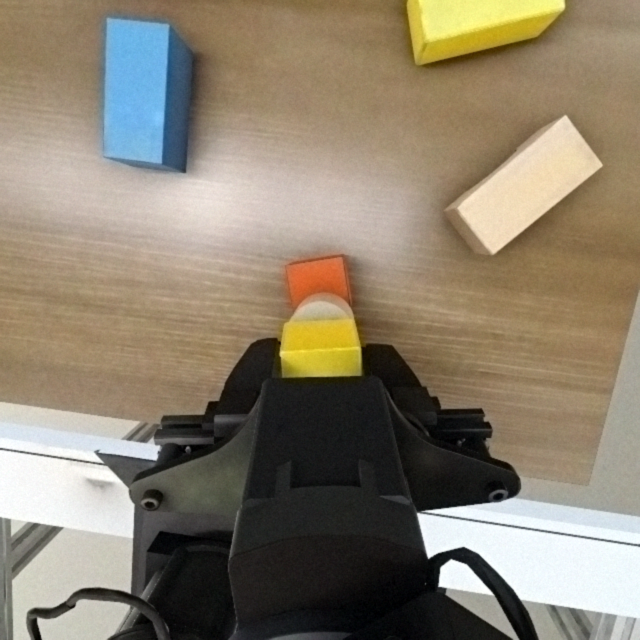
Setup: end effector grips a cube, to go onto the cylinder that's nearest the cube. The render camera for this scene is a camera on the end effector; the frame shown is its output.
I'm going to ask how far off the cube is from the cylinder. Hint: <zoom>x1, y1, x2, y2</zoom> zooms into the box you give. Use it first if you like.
<zoom>230, 260, 410, 440</zoom>
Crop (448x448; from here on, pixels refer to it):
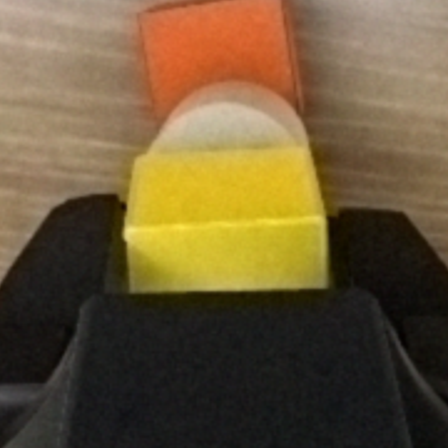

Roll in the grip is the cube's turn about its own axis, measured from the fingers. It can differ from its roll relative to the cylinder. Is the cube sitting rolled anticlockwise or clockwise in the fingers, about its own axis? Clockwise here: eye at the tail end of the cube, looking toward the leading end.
anticlockwise

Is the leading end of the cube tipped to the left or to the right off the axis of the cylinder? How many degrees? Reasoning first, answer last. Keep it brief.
Leading end at (226, 228)
20 mm back along its center line: (228, 283)
If it were straight, that would be at (218, 262)
The difference has a component of 9.8 px to the right
At about 6.49 px/mm, that's 9.8 / 6.49 = 1.5 mm
Its tail end leans asin(1.5 / 20) = 4° that way, so its leading end points to the left
Answer: 4 degrees left

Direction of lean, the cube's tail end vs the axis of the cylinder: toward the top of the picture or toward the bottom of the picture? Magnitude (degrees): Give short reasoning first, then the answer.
Leading end at (226, 228)
20 mm back along its center line: (228, 283)
If it were straight, that would be at (218, 262)
The difference has a component of 21.3 px toward the bottom of the picture
At about 6.25 px/mm, that's 21.3 / 6.25 = 3.4 mm
Its tail end leans asin(3.4 / 20) = 10° that way, so its leading end points toward the top of the picture
Answer: 10 degrees down

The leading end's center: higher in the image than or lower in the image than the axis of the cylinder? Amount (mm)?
6.3 mm lower

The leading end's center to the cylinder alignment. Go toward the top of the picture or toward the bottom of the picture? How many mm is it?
6.3 mm up

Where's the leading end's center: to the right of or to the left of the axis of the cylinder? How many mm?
0.6 mm right
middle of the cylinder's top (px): (224, 187)
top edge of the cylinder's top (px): (224, 102)
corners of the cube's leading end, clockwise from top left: (133, 153), (310, 144), (314, 300), (147, 308)
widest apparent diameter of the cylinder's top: 172 px
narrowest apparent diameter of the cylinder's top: 166 px
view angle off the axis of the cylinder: 13 degrees
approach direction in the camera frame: [0.07, -0.19, 0.98]

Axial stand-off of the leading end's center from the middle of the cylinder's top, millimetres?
Hard to tell when looking along the axis: about 0 to 20 mm. A side view would settle it.
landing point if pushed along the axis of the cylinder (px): (228, 222)
